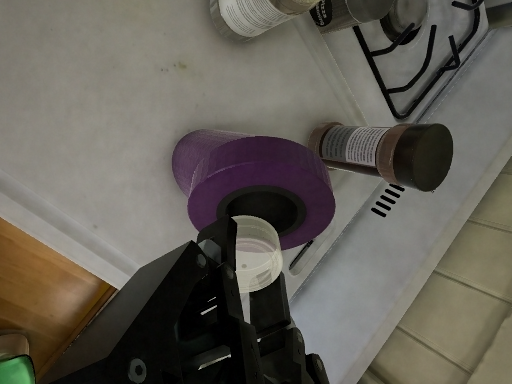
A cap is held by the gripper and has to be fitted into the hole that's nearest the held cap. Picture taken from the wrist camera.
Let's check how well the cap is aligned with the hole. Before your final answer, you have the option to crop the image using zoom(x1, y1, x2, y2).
zoom(160, 130, 360, 330)
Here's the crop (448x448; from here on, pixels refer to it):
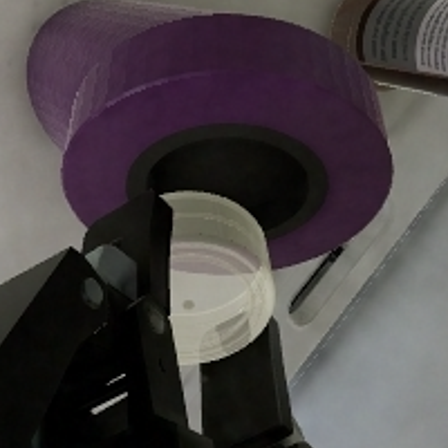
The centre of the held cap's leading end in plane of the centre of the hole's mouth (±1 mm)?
No
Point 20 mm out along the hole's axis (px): (228, 250)
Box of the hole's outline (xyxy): [145, 137, 309, 237]
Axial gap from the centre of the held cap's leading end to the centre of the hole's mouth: 22.7 mm
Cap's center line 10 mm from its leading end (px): (187, 283)
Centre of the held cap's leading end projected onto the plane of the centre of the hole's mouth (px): (187, 189)
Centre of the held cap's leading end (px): (185, 257)
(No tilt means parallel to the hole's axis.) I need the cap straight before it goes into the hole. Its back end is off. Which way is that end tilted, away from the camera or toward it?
Toward the camera.
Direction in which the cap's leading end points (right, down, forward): [-0.07, -0.53, 0.85]
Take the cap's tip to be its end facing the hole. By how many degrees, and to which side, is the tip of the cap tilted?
3.7° to the left
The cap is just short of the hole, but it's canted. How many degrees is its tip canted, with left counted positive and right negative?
+3.7°
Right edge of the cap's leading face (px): (266, 253)
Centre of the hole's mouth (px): (227, 191)
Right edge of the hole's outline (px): (309, 191)
